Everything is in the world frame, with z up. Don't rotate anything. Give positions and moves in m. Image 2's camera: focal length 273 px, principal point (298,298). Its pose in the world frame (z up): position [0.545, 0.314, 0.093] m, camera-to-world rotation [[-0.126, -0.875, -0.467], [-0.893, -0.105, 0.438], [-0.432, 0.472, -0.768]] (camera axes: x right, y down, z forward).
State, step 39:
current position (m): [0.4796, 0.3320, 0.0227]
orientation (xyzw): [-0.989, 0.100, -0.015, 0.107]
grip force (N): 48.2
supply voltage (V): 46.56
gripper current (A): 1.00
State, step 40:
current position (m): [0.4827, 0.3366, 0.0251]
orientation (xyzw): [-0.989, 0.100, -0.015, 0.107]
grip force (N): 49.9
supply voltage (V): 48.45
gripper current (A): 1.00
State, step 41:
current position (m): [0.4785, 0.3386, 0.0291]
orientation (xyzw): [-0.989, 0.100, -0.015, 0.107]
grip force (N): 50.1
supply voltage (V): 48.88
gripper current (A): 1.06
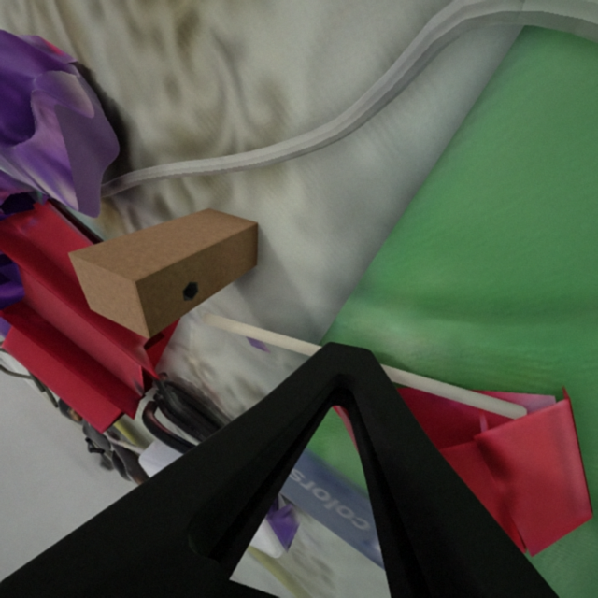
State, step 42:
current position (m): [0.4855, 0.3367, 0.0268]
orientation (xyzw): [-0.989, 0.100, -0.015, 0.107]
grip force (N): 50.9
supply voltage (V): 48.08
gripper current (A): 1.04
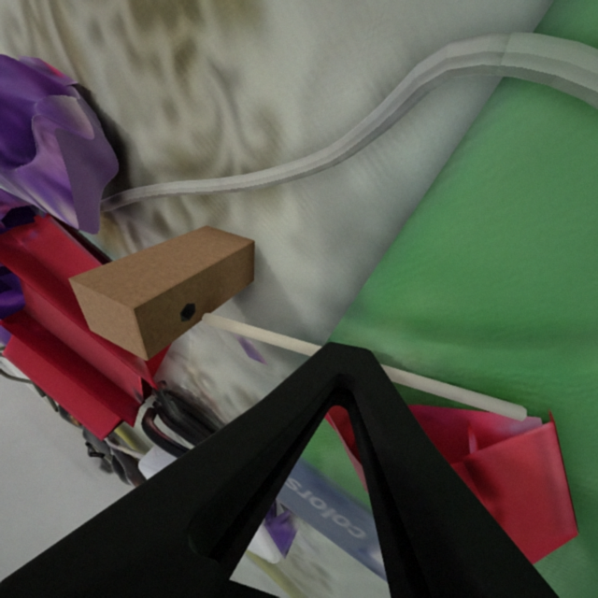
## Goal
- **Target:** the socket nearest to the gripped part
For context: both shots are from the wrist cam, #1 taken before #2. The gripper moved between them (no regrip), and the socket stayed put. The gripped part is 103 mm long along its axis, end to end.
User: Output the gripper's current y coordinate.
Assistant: 0.3367 m

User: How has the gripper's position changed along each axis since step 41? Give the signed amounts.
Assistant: [0.0070, -0.0019, -0.0023]

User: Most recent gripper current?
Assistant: 1.04 A

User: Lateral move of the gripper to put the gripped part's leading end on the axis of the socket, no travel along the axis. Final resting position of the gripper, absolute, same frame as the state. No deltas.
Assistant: [0.4917, 0.3350, 0.0333]
